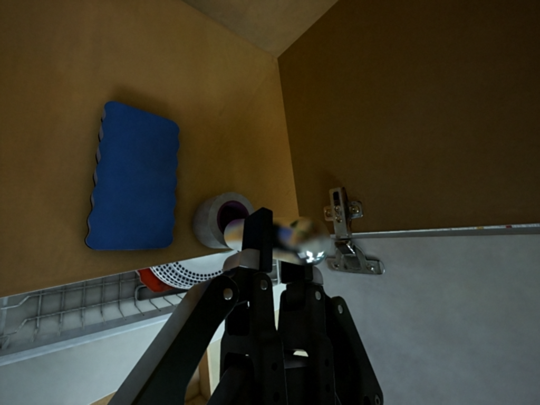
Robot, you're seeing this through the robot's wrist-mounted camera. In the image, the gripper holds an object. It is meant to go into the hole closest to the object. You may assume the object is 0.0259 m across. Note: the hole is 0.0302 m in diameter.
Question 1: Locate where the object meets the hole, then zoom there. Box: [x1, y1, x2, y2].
[160, 170, 340, 350]
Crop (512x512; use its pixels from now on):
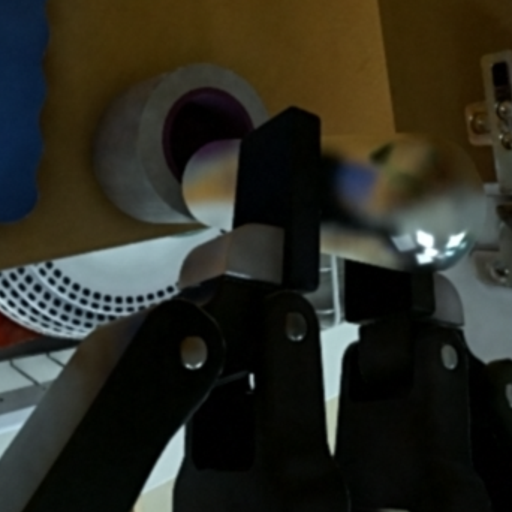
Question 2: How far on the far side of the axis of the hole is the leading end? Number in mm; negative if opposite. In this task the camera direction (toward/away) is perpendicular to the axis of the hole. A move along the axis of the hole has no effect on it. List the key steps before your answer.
Leading end at [221, 183], hole at [212, 141]
Gap along the axis ≈ 10.1 mm
Pushed straight in, it lands at [203, 184]
Its miss has a component of 13.9 px to the near side
Scale that way ≈ 2.73 px/mm
Offset = 13.9 / 2.73 = 5.1 mm
So: -5.1
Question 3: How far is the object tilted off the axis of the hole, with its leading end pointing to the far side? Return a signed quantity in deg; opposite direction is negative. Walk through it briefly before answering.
If it were straight, the object would be seen about 33° from end-on
It's seen about 26° from end-on
Its rear end leans 33 - 26 = 7° to the near side, so its leading end points to the far side
So: 7
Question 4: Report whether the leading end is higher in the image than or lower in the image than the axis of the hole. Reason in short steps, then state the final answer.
Leading end at [221, 183], hole at [212, 141]
Gap along the axis ≈ 10.1 mm
Pushed straight in, it lands at [203, 184]
Its miss has a component of 42.2 px toward the bottom of the picture
Scale that way ≈ 3.18 px/mm
Offset = 42.2 / 3.18 = 13.3 mm
So: Lower
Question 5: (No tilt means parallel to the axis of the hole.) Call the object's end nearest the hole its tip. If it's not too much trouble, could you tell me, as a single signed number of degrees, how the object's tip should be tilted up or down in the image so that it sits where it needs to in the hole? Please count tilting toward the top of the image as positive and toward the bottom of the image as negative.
-4°
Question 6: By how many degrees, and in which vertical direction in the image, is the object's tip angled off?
4° up
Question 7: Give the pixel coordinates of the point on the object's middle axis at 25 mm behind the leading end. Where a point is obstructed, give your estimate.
[262, 187]
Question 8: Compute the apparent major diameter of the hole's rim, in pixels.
95
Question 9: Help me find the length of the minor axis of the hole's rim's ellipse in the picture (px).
80
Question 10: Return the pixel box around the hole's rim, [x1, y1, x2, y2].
[169, 94, 250, 188]
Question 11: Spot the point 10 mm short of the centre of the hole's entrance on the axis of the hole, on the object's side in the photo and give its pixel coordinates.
[229, 137]
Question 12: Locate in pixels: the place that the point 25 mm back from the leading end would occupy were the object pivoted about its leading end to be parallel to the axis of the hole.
[272, 179]
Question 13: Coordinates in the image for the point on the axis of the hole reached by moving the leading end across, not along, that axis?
[229, 137]
